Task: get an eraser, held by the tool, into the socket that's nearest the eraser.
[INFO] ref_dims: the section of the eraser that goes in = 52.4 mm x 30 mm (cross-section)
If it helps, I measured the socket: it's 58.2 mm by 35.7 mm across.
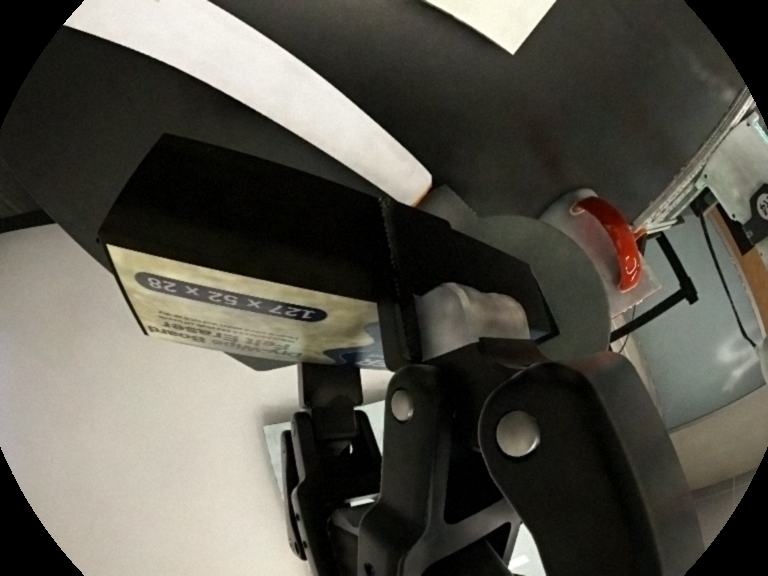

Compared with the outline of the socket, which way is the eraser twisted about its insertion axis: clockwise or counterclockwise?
It's twisted clockwise.
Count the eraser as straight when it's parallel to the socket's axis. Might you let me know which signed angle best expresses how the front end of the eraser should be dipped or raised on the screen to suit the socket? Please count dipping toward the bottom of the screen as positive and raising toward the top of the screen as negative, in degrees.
-5°
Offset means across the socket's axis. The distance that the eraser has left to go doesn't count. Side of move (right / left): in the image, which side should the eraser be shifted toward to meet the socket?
Left
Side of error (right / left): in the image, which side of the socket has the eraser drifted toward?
Right
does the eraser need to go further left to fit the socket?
yes
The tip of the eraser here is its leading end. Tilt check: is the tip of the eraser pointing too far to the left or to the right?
right
